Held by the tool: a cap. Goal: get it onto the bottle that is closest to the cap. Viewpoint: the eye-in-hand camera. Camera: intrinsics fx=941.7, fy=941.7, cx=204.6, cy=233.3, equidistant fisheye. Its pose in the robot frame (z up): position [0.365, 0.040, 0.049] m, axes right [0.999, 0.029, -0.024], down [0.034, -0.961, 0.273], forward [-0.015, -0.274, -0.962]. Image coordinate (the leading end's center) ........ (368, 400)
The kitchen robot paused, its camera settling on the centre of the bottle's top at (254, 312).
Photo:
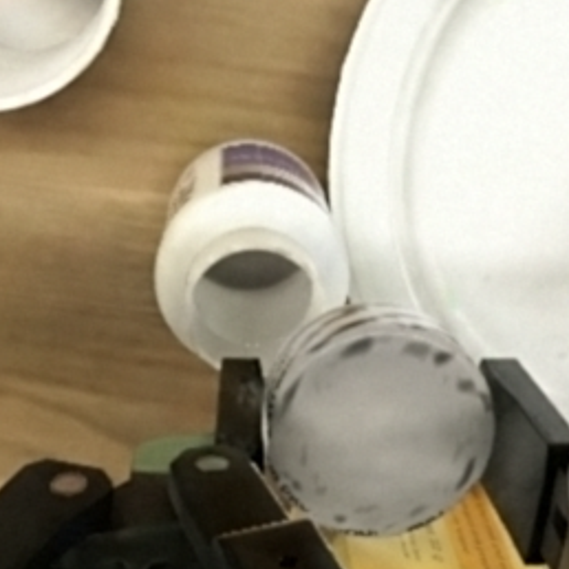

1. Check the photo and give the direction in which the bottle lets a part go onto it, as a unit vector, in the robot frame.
[0.00, 0.00, -1.00]
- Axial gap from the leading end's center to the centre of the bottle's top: 35.7 mm
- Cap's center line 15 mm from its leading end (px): (380, 432)
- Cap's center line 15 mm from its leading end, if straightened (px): (380, 439)
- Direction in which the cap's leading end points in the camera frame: [0.02, -0.19, 0.98]
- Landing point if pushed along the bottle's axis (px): (345, 328)
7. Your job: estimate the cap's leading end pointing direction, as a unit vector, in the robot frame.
[0.00, -0.09, -1.00]
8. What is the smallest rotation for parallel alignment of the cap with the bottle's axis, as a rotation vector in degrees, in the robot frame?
[5, 0, 0]
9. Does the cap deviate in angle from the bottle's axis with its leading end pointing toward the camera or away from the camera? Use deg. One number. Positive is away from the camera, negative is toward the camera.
5
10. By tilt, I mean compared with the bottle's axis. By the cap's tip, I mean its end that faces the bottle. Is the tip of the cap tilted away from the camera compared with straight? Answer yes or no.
yes
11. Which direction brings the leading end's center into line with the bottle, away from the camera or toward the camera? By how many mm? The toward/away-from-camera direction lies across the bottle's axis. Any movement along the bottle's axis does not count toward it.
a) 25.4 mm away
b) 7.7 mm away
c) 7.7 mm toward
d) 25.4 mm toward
c
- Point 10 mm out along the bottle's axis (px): (256, 329)
